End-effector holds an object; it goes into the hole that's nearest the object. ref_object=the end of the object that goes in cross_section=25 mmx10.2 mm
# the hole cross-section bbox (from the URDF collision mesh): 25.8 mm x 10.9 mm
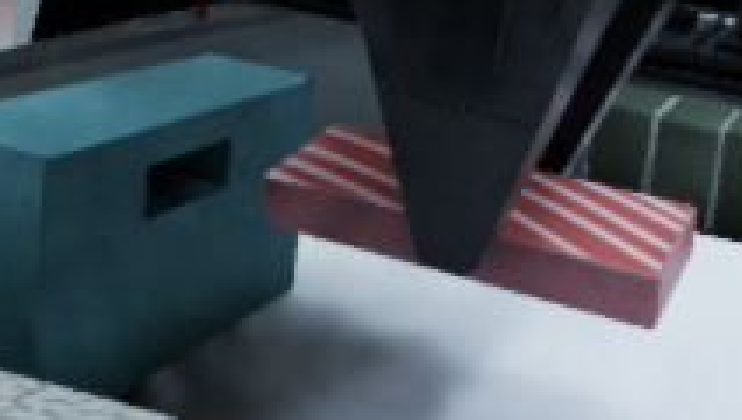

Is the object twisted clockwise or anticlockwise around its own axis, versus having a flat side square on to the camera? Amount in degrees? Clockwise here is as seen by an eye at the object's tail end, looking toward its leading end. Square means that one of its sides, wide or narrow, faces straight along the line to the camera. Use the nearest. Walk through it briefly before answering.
Across its leading end, its midline runs from (298, 147) to (301, 193)
Square to the camera, that would run from (307, 144) to (292, 196)
So it's rolled about 34° anticlockwise
Answer: 34° anticlockwise
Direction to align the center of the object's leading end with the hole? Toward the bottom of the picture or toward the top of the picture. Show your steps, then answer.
Leading end at (299, 170), hole at (190, 176)
Gap along the axis ≈ 22.5 mm
Pushed straight in, it lands at (203, 145)
Its miss has a component of 34.0 px toward the top of the picture
Scale that way ≈ 5.12 px/mm
Offset = 34.0 / 5.12 = 6.6 mm
Answer: Down
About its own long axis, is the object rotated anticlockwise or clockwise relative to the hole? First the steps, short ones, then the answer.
Across its leading end, its midline runs from (298, 147) to (301, 193)
Matched to the hole, that would run from (301, 145) to (297, 195)
So it's rolled about 13° anticlockwise
Answer: Anticlockwise
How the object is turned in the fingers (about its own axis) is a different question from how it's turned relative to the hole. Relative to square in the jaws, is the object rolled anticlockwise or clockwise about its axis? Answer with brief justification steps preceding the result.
Across its leading end, its midline runs from (298, 147) to (301, 193)
Square in the fingers, that would run from (301, 145) to (298, 195)
So it's rolled about 9° anticlockwise
Answer: Anticlockwise
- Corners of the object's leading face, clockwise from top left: (259, 176), (334, 121), (335, 165), (262, 224)
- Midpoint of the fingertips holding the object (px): (484, 242)
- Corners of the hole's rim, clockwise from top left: (147, 165), (231, 136), (227, 186), (143, 221)
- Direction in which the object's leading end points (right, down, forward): [-0.92, -0.17, 0.36]
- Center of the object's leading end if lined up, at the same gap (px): (287, 203)
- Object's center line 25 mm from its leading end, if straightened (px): (415, 200)
